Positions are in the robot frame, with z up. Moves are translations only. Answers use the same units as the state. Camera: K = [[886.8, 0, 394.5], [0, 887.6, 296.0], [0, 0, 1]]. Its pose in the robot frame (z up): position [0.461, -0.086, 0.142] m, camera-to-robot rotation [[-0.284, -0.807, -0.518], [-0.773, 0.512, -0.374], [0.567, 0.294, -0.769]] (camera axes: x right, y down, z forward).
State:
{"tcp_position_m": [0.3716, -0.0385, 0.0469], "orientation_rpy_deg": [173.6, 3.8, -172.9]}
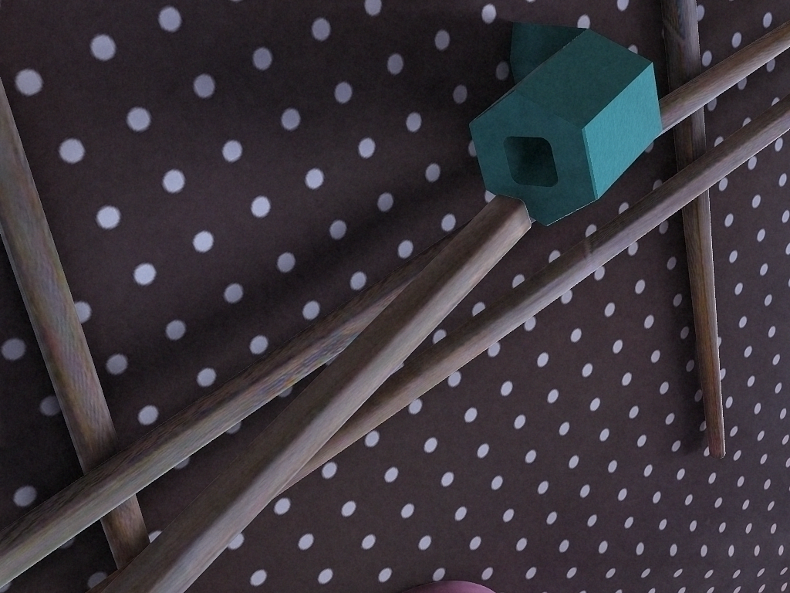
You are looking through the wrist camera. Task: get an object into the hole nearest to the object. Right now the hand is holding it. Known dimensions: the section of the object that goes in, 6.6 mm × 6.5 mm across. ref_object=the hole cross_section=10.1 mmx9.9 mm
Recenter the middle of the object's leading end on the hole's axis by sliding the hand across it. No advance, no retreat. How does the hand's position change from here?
[0.0030, 0.0008, -0.0029]
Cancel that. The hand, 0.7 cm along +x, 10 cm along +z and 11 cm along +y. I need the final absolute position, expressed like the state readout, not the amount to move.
[0.3786, 0.0715, 0.1469]
